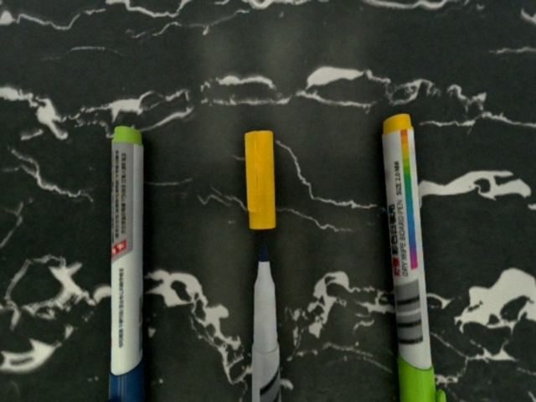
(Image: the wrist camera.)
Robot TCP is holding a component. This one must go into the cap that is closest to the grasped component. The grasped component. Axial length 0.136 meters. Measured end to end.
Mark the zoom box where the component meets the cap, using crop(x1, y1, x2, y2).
crop(190, 190, 320, 320)
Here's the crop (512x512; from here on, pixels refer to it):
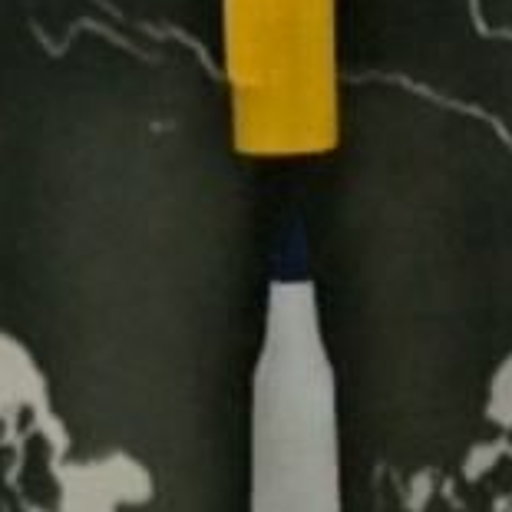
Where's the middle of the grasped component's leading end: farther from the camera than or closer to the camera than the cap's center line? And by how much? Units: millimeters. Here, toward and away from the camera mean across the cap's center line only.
Can't tell exactly from this view: somewhere between 11.0 mm closer and 2.0 mm farther. I'd look again from closer, or from another side.
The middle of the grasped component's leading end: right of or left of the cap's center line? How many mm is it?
right, 0.2 mm
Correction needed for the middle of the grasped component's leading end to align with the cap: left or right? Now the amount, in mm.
left, 0.2 mm
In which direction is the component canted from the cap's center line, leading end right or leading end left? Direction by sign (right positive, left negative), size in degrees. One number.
+1.4
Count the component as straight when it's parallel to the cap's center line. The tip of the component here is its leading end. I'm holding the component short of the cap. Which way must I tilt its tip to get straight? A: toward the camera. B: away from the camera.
A
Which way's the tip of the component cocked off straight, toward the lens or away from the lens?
Away
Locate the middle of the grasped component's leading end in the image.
[290, 207]
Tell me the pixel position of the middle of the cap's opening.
[286, 147]
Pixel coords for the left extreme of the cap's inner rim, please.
[242, 149]
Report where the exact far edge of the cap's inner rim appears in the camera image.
[286, 142]
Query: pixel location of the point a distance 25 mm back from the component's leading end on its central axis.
[295, 469]
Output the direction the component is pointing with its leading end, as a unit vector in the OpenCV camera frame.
[-0.02, -0.97, 0.23]
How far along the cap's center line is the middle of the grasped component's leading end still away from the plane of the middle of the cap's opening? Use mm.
6.4 mm
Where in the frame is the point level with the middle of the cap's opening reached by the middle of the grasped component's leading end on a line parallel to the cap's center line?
[287, 147]
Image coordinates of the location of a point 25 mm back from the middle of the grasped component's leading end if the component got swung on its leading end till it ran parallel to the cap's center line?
[300, 445]
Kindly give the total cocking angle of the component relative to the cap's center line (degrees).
11.0°
